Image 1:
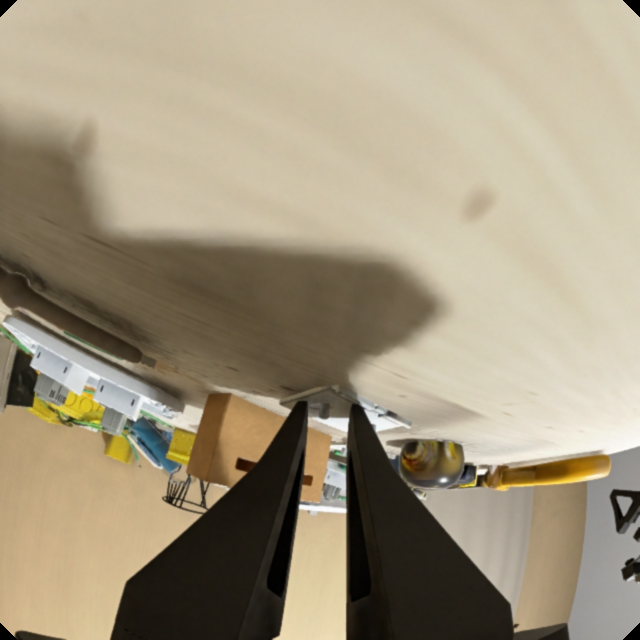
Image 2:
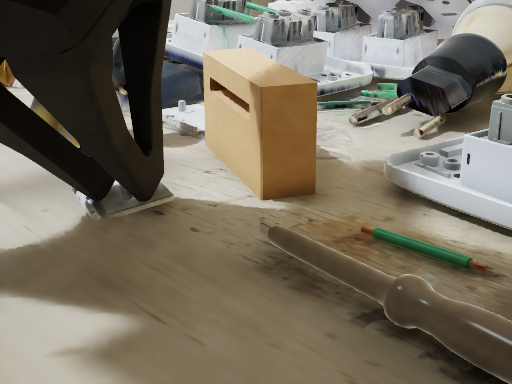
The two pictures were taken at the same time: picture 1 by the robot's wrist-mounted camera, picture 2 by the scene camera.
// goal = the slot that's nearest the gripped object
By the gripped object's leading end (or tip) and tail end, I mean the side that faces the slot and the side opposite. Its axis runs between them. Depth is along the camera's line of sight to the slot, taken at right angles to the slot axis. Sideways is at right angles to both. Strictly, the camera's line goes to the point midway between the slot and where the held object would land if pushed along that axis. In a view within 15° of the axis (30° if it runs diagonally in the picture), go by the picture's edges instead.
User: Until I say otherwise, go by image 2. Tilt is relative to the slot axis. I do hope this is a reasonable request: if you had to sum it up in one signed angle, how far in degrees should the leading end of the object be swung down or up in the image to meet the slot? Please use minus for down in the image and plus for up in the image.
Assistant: -9.3°
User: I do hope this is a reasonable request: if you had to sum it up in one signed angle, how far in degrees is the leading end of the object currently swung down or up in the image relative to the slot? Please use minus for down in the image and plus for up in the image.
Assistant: +9.3°
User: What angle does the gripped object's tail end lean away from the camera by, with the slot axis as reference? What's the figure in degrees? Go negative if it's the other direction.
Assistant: -1.4
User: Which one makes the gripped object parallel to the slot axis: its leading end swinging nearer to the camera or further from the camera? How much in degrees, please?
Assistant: 1.4° nearer
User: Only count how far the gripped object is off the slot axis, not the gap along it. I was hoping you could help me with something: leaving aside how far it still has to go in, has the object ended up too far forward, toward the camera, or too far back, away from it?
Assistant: forward
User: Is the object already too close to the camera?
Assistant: Yes
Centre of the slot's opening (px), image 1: (278, 473)
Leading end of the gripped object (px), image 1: (321, 420)
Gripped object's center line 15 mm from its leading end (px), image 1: (353, 413)
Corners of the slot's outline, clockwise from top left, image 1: (237, 456), (313, 475), (311, 486), (234, 469)
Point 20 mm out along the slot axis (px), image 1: (310, 480)
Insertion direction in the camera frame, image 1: [-0.75, 0.22, 0.62]
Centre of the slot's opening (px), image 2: (228, 97)
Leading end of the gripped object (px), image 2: (155, 177)
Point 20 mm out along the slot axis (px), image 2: (172, 101)
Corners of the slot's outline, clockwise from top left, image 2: (209, 76), (249, 104), (249, 121), (210, 91)
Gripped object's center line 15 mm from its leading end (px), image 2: (112, 189)
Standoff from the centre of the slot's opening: 29.3 mm
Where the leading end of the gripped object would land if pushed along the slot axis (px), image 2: (238, 168)
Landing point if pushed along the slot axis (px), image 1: (271, 419)
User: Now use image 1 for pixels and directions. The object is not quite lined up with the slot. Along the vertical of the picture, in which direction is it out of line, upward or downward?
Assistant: Upward
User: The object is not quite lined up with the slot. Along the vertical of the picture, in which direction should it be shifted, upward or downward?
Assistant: Downward
